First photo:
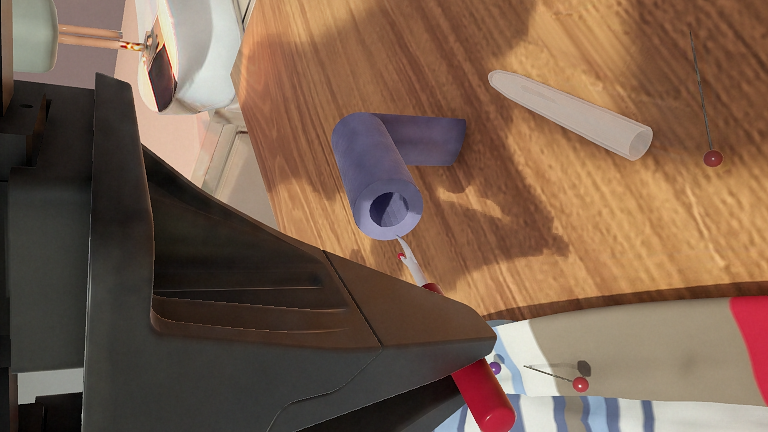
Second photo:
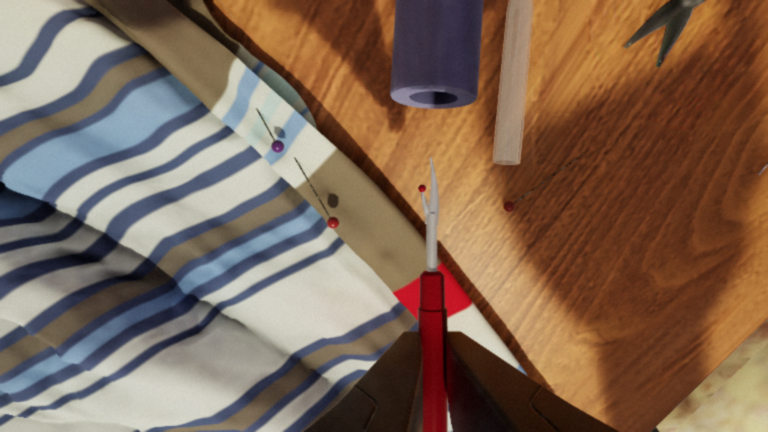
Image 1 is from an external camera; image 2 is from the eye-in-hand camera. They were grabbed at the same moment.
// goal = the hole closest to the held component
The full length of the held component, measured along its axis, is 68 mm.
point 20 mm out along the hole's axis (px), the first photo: (404, 247)
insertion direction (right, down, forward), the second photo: [0.06, -1.00, -0.01]
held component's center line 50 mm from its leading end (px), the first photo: (462, 354)
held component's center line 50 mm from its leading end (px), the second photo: (433, 361)
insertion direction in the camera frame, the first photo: [-0.20, -0.50, 0.85]
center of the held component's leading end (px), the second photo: (431, 157)
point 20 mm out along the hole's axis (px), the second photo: (428, 180)
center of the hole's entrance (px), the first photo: (389, 210)
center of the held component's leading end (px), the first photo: (396, 234)
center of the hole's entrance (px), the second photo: (433, 98)
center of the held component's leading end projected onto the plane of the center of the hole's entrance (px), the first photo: (386, 208)
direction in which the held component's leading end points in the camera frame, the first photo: [-0.23, -0.44, 0.87]
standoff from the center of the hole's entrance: 14.4 mm
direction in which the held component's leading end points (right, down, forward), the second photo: [-0.01, -1.00, -0.03]
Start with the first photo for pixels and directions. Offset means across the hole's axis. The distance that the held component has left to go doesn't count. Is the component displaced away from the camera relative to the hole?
No
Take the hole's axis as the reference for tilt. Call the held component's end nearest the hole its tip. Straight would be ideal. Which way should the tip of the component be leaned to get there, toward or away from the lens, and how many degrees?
Toward the lens, 3°
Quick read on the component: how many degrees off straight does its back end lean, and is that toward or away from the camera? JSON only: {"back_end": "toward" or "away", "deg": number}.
{"back_end": "toward", "deg": 3}
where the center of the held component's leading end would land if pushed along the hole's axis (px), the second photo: (435, 97)
